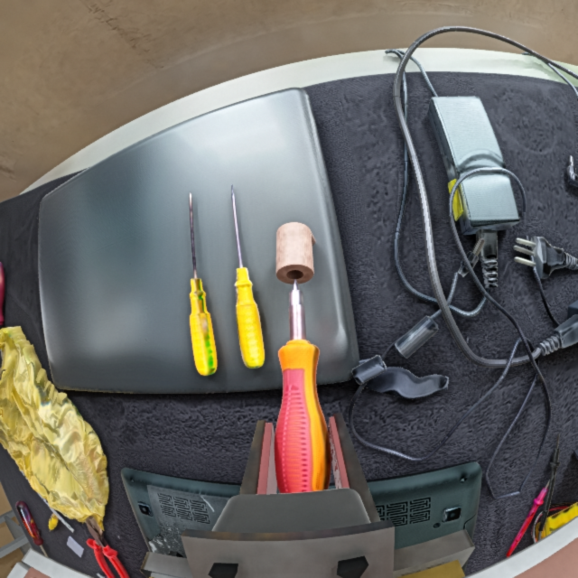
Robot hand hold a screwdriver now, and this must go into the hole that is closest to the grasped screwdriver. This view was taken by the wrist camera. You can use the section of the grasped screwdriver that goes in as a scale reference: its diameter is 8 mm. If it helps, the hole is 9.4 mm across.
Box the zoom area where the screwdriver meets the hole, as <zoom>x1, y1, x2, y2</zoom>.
<zoom>240, 250, 340, 350</zoom>
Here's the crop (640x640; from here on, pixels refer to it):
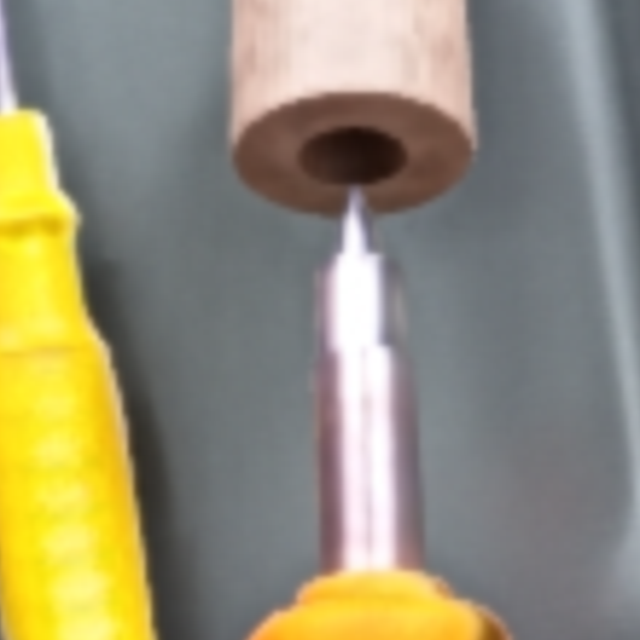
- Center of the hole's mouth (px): (352, 157)
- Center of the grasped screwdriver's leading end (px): (355, 189)
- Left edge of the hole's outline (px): (297, 159)
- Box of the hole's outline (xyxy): [297, 127, 408, 186]
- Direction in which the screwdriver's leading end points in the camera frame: [-0.03, -0.88, 0.48]
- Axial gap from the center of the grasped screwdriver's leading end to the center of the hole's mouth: 6 mm
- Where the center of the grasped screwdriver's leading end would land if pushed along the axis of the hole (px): (353, 133)
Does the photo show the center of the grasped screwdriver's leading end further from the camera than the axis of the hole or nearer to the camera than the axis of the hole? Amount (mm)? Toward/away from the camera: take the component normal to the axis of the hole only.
Nearer, 4 mm
